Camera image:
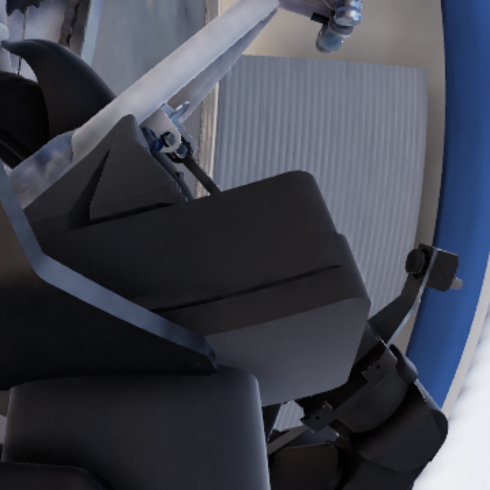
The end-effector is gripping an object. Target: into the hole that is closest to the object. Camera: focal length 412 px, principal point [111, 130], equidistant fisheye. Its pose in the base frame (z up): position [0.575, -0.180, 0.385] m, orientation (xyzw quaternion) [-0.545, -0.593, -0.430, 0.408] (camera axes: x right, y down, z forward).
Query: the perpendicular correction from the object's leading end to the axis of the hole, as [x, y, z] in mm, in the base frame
[-2.8, 0.2, 3.7]

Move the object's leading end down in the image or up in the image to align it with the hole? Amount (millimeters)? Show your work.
Leading end at [157, 144], hole at [167, 139]
Gap along the axis ≈ 2.9 mm
Pushed straight in, it lands at [158, 145]
Its miss has a component of 5.5 px down in the image
Scale that way ≈ 2.19 px/mm
Offset = 5.5 / 2.19 = 2.5 mm
Answer: 2.5 mm up

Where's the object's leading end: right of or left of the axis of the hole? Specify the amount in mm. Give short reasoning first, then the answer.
Leading end at [157, 144], hole at [167, 139]
Gap along the axis ≈ 2.9 mm
Pushed straight in, it lands at [158, 145]
Its miss has a component of 8.5 px left
Scale that way ≈ 2.17 px/mm
Offset = 8.5 / 2.17 = 3.9 mm
Answer: 3.9 mm left

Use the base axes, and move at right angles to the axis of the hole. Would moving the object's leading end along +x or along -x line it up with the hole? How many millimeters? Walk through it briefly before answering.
Move right ≈ 3.9 mm, along [-0.09, 0.02, 1.00]
Move down in the image ≈ -2.5 mm, along [1.00, -0.04, 0.09]
x: 3.9 × -0.09 + -2.5 × 1.0 = -2.9 mm
Answer: 2.9 mm -x

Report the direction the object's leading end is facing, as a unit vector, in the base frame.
[0.07, 0.98, 0.17]

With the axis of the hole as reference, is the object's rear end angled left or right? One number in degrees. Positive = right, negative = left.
-10

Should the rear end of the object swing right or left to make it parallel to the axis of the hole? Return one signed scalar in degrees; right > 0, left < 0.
10

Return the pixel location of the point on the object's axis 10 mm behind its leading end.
[149, 142]

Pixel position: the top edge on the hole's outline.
[167, 131]

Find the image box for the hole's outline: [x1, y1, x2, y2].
[159, 131, 175, 147]

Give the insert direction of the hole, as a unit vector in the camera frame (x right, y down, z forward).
[0.28, 0.08, 0.96]
